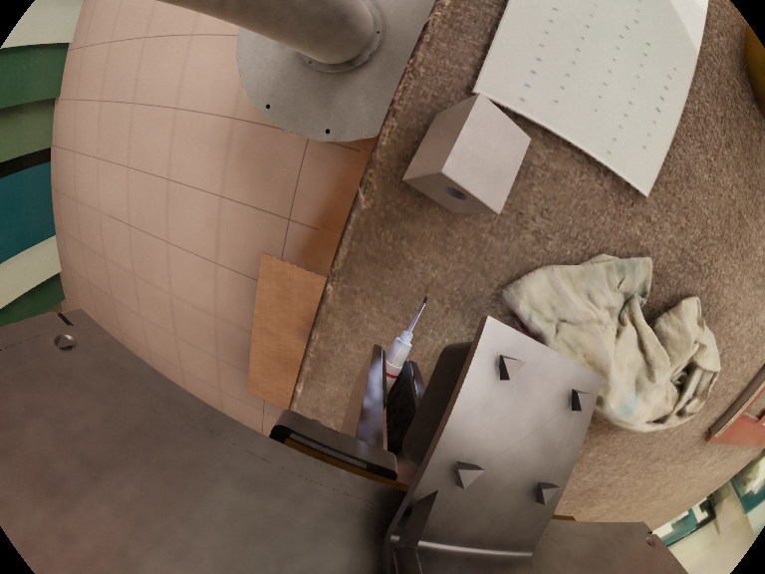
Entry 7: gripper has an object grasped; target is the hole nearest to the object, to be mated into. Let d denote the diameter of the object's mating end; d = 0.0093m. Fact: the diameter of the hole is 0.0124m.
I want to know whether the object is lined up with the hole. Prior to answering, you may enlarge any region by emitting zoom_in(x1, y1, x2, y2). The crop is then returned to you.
zoom_in(260, 100, 530, 370)
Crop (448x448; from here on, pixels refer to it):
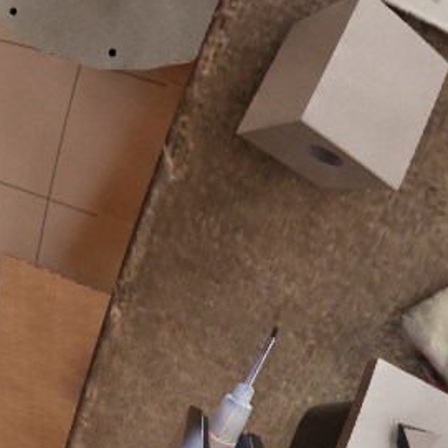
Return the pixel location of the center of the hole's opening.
(323, 155)
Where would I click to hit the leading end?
(277, 326)
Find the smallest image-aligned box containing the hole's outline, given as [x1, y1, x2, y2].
[303, 143, 343, 166]
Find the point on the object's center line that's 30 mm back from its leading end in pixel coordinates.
(229, 418)
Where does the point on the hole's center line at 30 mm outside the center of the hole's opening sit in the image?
(278, 249)
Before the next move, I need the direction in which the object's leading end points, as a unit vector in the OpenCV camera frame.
[0.45, -0.89, -0.06]
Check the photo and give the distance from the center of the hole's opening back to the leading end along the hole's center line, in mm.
49.2 mm
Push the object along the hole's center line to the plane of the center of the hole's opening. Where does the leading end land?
(350, 175)
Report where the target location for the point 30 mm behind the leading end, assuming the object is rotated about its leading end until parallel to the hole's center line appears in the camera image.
(229, 419)
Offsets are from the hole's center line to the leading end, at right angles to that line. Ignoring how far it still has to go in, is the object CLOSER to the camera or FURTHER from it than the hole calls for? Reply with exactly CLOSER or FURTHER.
FURTHER
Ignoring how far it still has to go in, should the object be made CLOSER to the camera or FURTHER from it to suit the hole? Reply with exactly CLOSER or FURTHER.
CLOSER
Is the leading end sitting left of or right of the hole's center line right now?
Right
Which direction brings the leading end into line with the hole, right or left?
Left
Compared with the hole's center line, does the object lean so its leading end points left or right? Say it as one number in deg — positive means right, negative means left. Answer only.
0
